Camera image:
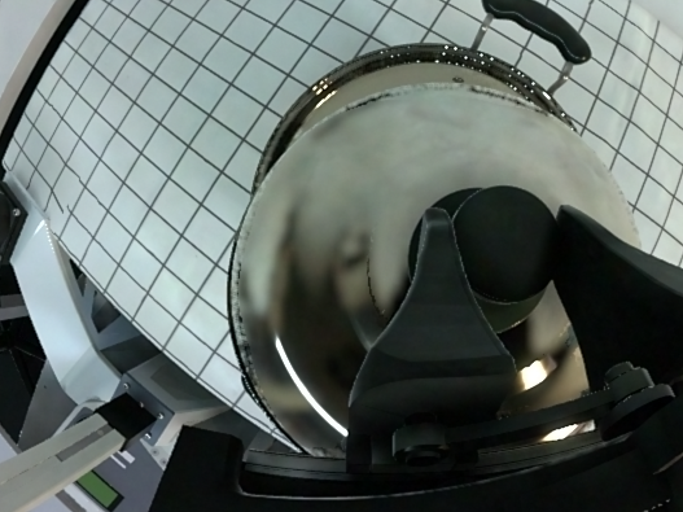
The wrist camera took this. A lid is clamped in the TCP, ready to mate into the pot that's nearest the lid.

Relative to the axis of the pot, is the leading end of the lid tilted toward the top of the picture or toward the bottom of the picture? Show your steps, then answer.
Leading end at (452, 281)
50 mm back along its center line: (484, 262)
If it were straight, that would be at (476, 301)
The difference has a component of 38.0 px toward the top of the picture
At about 2.72 px/mm, that's 38.0 / 2.72 = 14.0 mm
Its tail end leans asin(14.0 / 50) = 16° that way, so its leading end points toward the bottom of the picture
Final answer: down
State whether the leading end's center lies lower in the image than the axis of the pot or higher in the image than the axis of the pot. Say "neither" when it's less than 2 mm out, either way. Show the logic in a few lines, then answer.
Leading end at (452, 281), pot at (433, 219)
Gap along the axis ≈ 45.3 mm
Pushed straight in, it lands at (439, 269)
Its miss has a component of 50.7 px toward the bottom of the picture
Scale that way ≈ 1.68 px/mm
Offset = 50.7 / 1.68 = 30.2 mm
Final answer: lower
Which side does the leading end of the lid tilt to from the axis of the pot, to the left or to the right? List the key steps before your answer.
Leading end at (452, 281)
50 mm back along its center line: (484, 262)
If it were straight, that would be at (476, 301)
The difference has a component of 8.9 px to the right
At about 2.69 px/mm, that's 8.9 / 2.69 = 3.3 mm
Its tail end leans asin(3.3 / 50) = 4° that way, so its leading end points to the left
Final answer: left
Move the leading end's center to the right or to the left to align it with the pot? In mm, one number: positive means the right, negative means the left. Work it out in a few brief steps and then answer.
Leading end at (452, 281), pot at (433, 219)
Gap along the axis ≈ 45.3 mm
Pushed straight in, it lands at (439, 269)
Its miss has a component of 4.9 px to the right
Scale that way ≈ 1.67 px/mm
Offset = 4.9 / 1.67 = 2.9 mm
Final answer: -2.9
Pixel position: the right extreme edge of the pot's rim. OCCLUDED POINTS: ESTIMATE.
(596, 209)
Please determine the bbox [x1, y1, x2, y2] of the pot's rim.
[253, 46, 596, 392]
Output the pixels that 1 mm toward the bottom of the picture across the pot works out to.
1.7
